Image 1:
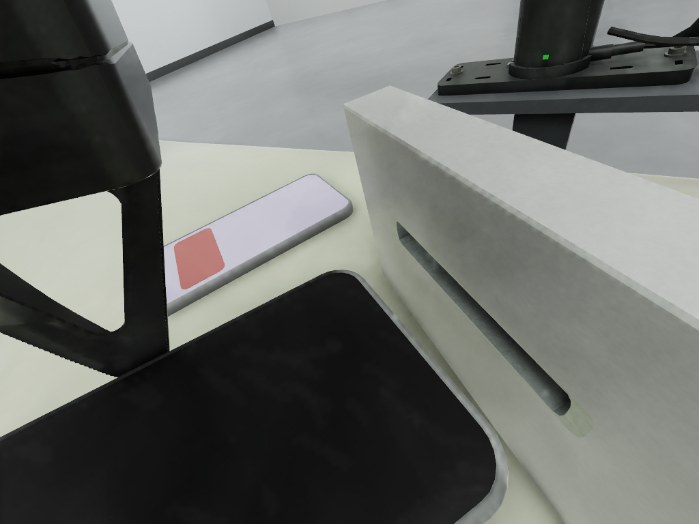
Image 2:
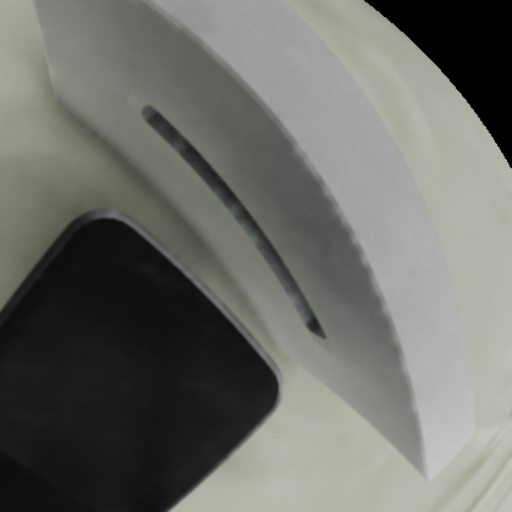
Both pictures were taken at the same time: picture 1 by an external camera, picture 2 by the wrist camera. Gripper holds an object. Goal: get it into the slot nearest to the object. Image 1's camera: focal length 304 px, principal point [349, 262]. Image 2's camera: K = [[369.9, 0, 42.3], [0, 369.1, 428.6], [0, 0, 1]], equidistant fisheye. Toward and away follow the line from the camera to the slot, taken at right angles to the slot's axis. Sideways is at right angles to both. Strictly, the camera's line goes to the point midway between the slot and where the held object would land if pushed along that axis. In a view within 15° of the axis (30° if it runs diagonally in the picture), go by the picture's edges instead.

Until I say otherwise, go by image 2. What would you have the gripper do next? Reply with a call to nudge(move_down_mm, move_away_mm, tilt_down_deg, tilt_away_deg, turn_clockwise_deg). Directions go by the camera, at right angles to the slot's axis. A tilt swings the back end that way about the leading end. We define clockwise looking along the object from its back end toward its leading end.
nudge(-7.2, -2.1, -7, 1, 0)
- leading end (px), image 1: [414, 341]
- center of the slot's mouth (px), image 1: [457, 294]
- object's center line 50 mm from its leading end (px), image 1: [246, 445]
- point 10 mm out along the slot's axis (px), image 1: [429, 308]
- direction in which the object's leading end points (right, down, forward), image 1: [0.87, -0.44, 0.24]
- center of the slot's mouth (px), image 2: [248, 224]
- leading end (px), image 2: [212, 293]
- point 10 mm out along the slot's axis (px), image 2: [221, 247]
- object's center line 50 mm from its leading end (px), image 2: [87, 429]
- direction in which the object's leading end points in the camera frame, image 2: [0.61, -0.69, -0.40]
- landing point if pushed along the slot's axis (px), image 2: [265, 247]
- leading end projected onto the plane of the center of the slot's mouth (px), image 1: [473, 311]
